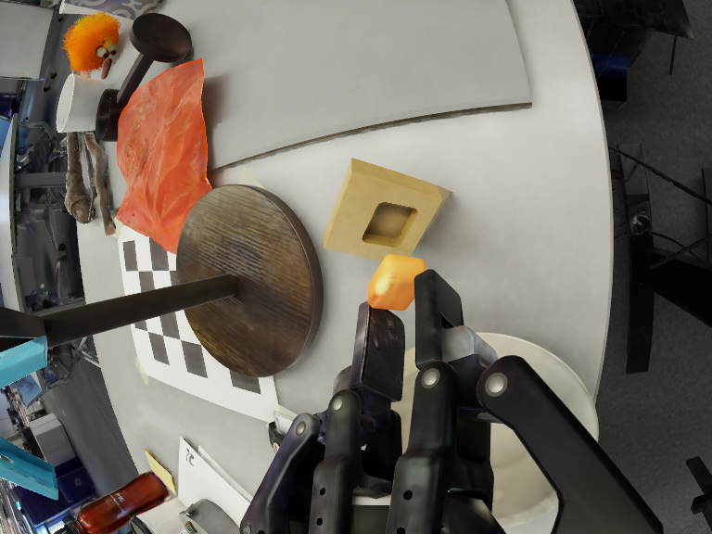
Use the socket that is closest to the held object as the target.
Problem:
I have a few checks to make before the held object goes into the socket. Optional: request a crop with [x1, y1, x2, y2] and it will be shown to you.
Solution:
[270, 160, 450, 340]
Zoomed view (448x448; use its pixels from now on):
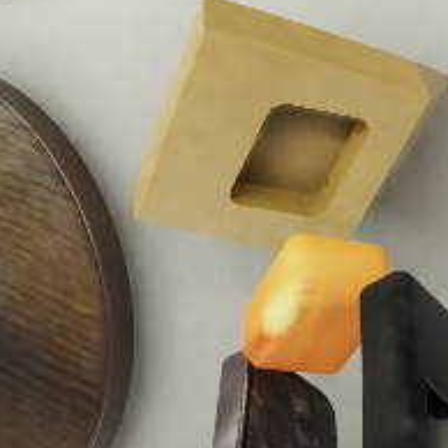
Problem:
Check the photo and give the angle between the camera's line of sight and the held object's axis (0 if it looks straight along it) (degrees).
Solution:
49°
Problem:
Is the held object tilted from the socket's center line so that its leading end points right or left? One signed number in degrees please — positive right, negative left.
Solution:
1
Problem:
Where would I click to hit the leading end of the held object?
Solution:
(311, 275)
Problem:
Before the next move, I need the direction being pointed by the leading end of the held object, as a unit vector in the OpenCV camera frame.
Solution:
[-0.01, -0.75, 0.67]
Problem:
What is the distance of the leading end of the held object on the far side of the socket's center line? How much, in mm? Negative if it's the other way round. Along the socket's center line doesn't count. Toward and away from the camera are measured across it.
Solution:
-2.3
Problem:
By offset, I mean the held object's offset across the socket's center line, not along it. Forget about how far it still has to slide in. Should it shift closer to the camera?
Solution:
No
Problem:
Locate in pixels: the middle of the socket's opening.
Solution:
(298, 163)
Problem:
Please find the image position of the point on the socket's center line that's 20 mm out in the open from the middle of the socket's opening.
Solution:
(307, 233)
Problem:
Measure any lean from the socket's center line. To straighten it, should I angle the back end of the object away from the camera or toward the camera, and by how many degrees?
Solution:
Toward the camera, 5 degrees
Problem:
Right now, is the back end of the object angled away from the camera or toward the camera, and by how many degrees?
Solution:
Away from the camera, 5 degrees
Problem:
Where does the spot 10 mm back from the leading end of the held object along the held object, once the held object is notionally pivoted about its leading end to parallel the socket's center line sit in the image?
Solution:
(317, 322)
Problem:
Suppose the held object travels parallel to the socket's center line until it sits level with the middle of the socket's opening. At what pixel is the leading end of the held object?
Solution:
(295, 153)
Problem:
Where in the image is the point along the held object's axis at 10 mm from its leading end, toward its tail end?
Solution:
(316, 326)
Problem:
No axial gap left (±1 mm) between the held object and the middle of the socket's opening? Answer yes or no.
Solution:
No
